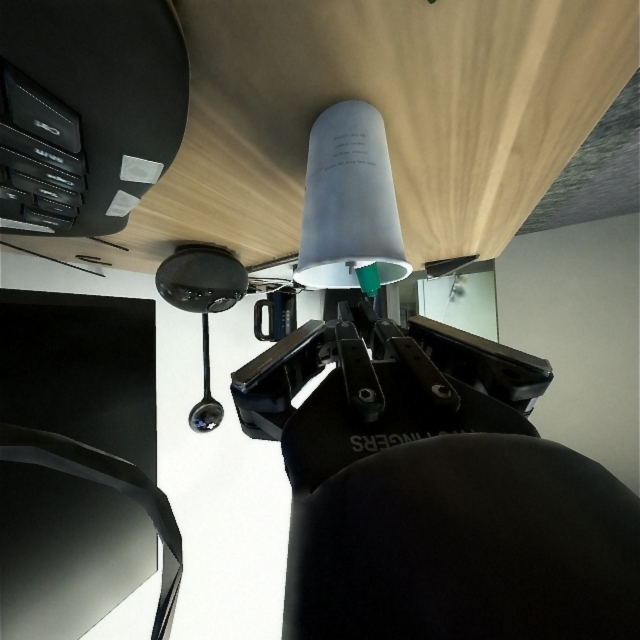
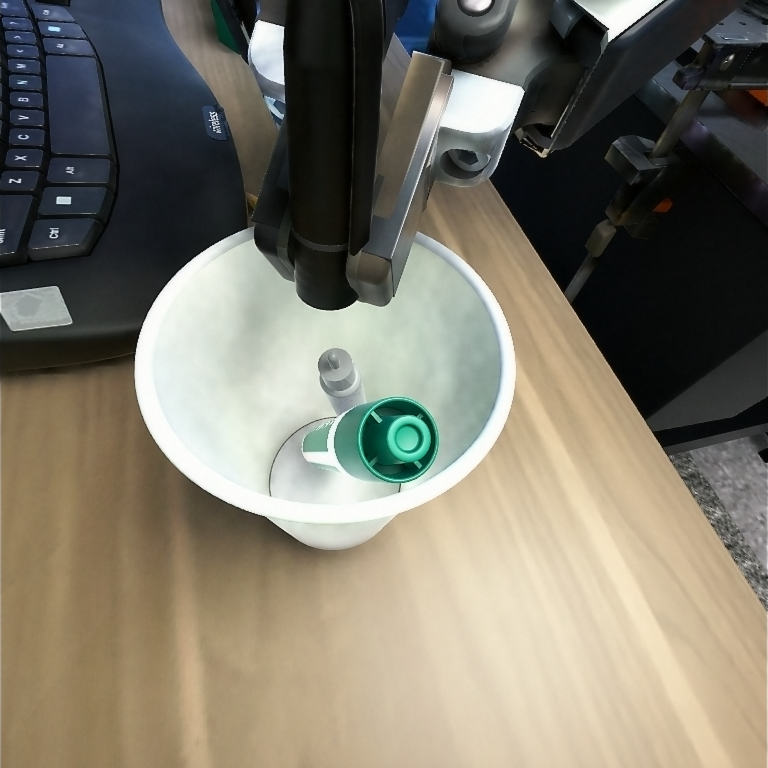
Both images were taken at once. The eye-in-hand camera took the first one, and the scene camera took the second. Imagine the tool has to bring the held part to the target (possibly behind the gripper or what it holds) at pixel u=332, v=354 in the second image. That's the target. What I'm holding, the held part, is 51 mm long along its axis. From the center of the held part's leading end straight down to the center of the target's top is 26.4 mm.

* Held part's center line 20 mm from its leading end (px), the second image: (329, 188)
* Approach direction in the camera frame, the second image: [-0.10, 0.52, 0.85]
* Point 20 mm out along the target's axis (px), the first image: (351, 299)
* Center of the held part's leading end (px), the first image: (351, 308)
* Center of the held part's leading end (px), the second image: (328, 286)

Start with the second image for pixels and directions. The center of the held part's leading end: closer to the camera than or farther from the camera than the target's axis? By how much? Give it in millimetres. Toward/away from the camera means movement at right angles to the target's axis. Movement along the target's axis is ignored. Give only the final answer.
3.0 mm closer

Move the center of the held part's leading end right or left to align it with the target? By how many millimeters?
0.7 mm right

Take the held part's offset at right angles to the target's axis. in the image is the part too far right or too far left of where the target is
too far left
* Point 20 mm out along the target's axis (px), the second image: (332, 298)
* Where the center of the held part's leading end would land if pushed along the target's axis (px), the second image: (329, 365)
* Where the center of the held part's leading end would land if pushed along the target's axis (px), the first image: (350, 275)

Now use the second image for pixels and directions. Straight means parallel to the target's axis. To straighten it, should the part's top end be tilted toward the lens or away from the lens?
Toward the lens, 3 degrees.

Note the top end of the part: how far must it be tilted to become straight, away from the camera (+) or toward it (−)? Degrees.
-3°
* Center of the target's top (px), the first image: (350, 274)

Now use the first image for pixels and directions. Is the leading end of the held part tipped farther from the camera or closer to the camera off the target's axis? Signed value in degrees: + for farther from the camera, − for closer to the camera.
+3
